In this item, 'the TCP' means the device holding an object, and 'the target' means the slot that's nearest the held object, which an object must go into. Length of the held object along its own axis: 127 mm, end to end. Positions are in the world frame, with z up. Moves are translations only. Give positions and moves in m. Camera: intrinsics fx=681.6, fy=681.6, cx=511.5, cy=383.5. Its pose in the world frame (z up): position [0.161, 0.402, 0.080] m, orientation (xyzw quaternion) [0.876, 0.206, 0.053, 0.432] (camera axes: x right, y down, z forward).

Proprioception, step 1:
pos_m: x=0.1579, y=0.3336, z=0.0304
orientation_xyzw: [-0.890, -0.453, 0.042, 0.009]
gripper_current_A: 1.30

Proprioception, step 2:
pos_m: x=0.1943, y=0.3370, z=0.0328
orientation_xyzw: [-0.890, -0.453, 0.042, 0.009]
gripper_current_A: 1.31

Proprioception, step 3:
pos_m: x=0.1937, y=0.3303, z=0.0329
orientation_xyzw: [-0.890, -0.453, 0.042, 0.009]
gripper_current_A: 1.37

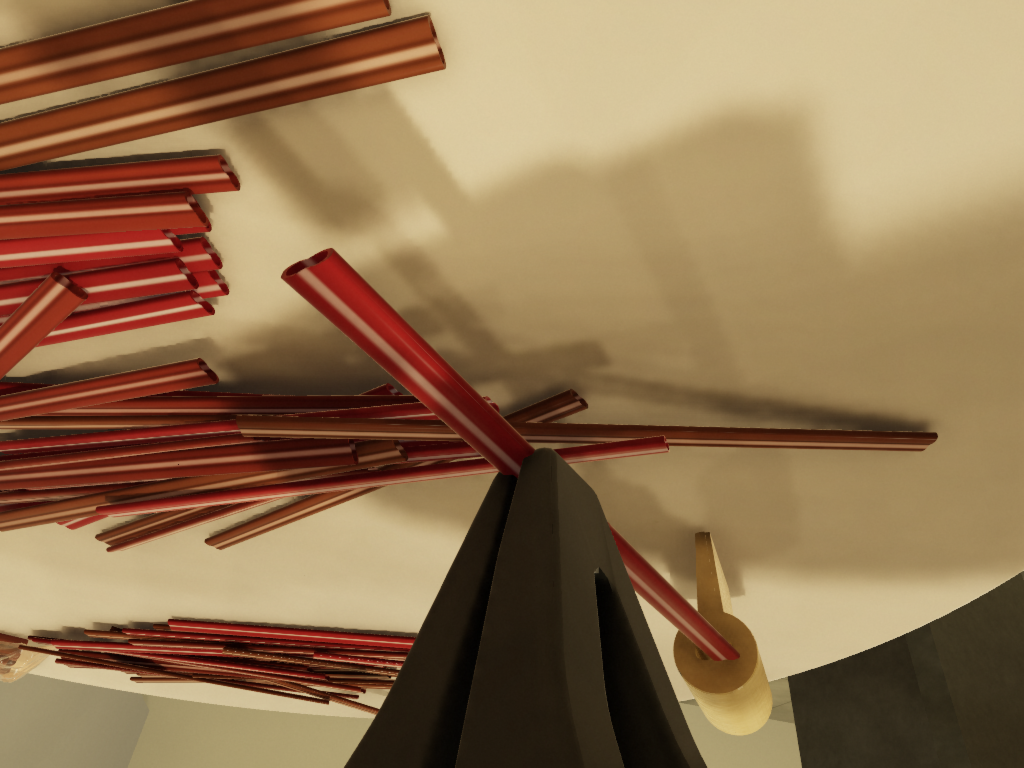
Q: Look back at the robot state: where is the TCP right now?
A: x=0.1937, y=0.3303, z=0.0329
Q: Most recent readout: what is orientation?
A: [-0.890, -0.453, 0.042, 0.009]
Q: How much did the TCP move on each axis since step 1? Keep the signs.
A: x=0.0358, y=-0.0033, z=0.0025
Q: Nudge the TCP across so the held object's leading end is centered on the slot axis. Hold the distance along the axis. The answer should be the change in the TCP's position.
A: x=-0.0019, y=-0.0019, z=-0.0026
